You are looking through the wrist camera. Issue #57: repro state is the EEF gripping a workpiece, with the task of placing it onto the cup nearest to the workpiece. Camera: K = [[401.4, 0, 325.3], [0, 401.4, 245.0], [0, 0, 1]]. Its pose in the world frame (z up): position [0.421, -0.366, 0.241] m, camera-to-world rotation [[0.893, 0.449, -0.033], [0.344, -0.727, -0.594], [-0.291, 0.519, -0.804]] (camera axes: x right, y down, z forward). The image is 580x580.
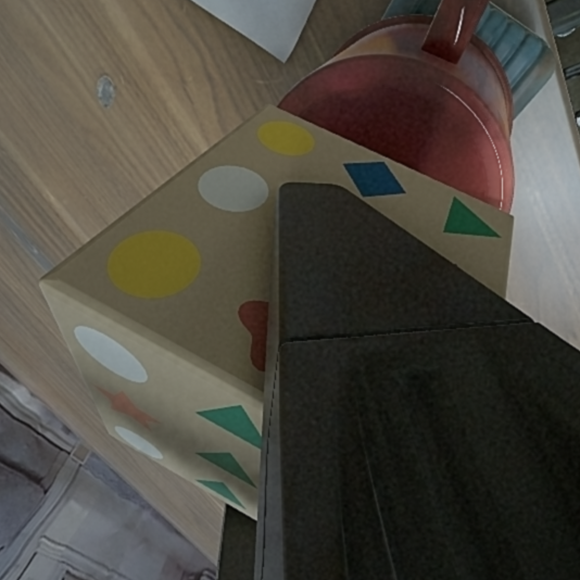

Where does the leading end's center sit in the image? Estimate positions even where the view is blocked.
(349, 245)
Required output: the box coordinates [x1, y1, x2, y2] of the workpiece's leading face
[243, 100, 517, 348]
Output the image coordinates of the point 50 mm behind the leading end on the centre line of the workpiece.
(248, 425)
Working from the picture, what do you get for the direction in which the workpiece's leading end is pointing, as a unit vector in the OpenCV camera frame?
[0.38, -0.61, 0.69]
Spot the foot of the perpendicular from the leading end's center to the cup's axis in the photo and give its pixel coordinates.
(351, 244)
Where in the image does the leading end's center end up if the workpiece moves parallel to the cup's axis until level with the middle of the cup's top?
(372, 197)
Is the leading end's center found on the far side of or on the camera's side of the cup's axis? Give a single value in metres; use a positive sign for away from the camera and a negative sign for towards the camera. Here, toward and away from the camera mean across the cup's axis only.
0.0005
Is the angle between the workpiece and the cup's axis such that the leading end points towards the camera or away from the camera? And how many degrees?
Towards, 9.7°
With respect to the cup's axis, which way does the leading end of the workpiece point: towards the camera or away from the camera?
Towards
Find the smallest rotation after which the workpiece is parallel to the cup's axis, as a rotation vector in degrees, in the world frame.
[-10, 2, 0]
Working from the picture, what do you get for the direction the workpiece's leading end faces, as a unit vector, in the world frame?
[0.04, 0.17, -0.98]
